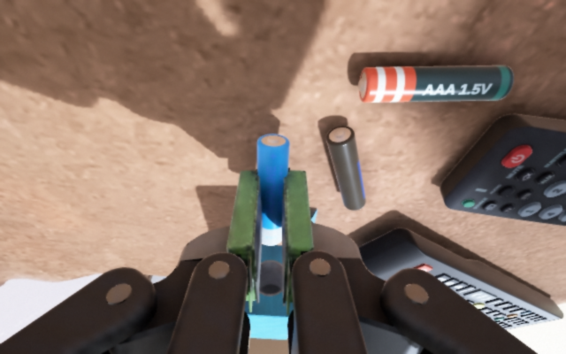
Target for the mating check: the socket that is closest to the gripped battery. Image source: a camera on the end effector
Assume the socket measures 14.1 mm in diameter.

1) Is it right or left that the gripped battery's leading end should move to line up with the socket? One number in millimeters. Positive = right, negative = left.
-0.4

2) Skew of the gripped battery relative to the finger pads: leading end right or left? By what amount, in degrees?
1° left

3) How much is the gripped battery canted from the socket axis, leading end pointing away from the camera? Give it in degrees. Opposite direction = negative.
-14

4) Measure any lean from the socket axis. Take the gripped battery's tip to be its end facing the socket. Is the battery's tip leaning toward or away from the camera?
It's leaning toward the camera.

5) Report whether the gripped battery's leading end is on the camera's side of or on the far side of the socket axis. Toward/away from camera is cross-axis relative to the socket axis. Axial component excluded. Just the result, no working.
Far side

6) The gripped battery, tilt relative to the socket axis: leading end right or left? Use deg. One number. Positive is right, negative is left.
-2

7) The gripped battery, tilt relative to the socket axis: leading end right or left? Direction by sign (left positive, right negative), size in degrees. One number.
2

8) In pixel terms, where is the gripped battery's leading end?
(270, 236)

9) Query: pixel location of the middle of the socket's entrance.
(270, 277)

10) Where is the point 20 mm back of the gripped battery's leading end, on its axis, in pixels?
(271, 197)

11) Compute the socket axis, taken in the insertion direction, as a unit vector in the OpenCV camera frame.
[-0.03, 0.66, 0.75]

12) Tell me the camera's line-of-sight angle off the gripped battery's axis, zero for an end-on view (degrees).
44

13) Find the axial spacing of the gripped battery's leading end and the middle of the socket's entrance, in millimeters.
18.7

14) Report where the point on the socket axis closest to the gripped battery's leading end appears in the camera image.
(269, 257)

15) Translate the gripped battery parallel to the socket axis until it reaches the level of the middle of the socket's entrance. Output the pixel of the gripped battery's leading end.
(270, 257)

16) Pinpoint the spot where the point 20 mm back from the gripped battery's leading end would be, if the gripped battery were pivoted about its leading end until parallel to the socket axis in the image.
(270, 207)
